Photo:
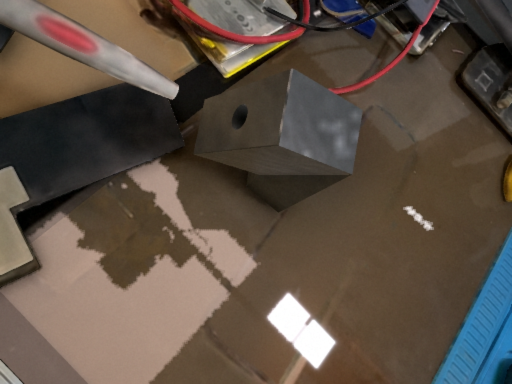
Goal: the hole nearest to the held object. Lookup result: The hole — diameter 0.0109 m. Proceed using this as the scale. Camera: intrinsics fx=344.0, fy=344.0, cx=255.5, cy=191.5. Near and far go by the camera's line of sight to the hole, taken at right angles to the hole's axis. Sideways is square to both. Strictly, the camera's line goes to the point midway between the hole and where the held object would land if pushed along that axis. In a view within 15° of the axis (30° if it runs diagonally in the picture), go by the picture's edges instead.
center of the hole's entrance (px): x=239, y=116
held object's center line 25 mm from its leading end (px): x=108, y=58
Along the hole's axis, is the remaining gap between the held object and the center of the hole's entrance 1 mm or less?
no
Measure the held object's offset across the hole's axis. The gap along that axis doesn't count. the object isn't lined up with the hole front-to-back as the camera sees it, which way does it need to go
forward, toward the camera
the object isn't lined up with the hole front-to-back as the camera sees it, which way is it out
back, away from the camera
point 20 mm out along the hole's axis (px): x=197, y=99
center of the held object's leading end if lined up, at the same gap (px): x=179, y=91
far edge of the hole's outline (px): x=233, y=114
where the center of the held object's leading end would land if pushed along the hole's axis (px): x=234, y=116
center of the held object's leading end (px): x=174, y=92
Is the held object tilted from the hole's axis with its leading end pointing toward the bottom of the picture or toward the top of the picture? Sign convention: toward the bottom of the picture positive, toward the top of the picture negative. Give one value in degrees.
+4
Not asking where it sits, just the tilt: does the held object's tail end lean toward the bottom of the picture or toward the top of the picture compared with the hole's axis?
up
